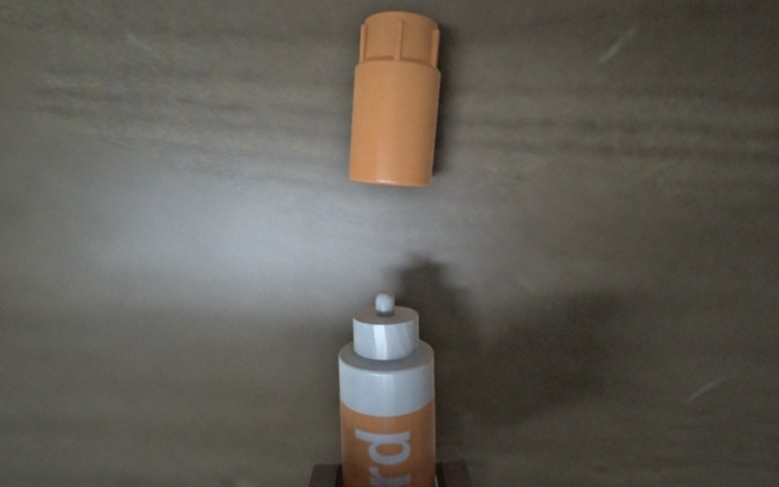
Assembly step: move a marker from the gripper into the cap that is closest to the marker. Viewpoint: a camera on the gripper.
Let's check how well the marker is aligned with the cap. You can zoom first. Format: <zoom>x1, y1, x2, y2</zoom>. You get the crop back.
<zoom>130, 107, 510, 487</zoom>
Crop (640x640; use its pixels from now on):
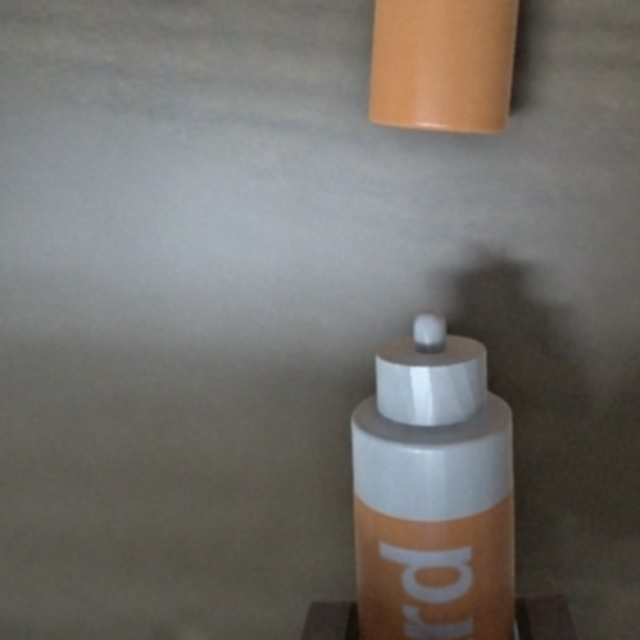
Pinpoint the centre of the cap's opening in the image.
[438, 125]
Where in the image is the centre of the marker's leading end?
[429, 309]
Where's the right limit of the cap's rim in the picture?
[496, 130]
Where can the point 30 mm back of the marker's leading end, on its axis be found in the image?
[435, 559]
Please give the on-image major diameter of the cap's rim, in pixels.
117 px
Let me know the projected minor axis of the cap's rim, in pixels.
8 px
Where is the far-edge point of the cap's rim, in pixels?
[438, 122]
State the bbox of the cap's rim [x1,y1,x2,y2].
[379, 120, 496, 131]
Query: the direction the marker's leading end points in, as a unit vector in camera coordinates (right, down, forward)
[-0.02, -0.99, -0.10]
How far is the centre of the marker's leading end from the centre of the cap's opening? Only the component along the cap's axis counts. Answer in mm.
20 mm
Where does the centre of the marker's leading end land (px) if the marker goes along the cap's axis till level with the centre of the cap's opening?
[443, 131]
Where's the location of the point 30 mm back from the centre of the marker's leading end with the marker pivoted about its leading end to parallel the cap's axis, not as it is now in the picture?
[412, 536]
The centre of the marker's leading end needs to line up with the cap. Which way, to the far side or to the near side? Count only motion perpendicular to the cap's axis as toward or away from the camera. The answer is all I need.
far side
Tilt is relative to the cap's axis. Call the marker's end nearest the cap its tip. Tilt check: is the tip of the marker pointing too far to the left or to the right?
left
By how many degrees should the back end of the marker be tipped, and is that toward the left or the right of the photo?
5.6°, toward the left.
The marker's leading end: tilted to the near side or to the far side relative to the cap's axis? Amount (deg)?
far side, 7.6°
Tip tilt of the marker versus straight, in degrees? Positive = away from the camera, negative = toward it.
+7.6°
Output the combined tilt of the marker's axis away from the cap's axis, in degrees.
9.5°
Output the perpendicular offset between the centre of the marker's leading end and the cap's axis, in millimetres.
9 mm
